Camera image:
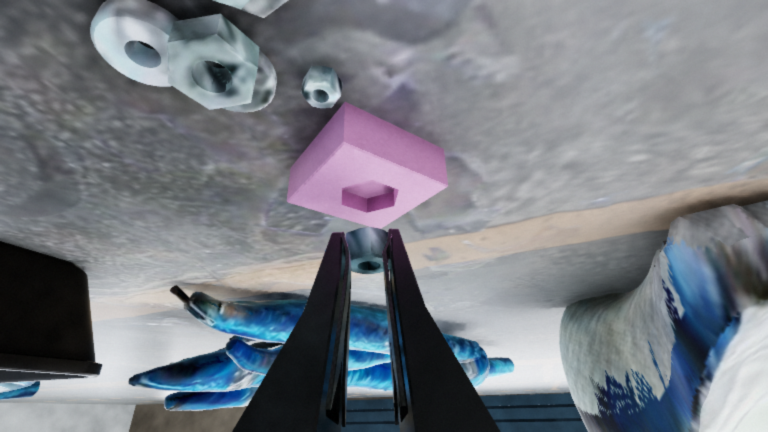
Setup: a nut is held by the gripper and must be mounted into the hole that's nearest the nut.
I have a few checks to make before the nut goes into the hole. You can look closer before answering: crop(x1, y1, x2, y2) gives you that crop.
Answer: crop(310, 170, 440, 300)
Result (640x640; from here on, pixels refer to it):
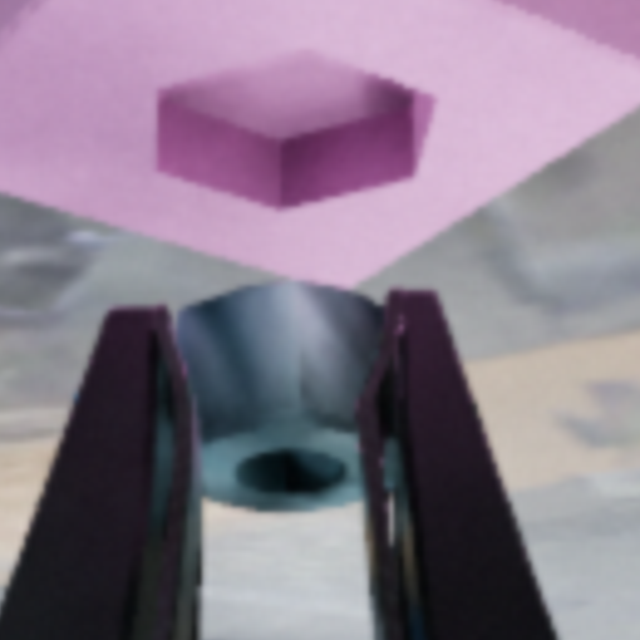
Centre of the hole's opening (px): x=292, y=135
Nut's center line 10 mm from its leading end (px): x=290, y=459
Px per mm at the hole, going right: 13.4
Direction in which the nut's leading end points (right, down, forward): [-0.04, -0.86, 0.51]
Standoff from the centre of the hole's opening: 14.6 mm
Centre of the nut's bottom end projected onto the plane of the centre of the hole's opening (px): x=288, y=157

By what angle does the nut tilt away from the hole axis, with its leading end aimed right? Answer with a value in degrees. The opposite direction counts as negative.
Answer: -1

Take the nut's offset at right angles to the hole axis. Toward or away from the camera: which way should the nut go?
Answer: Toward the camera

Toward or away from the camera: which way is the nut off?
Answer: Away from the camera

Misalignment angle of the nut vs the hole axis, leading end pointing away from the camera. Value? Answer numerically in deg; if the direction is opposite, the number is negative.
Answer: 3
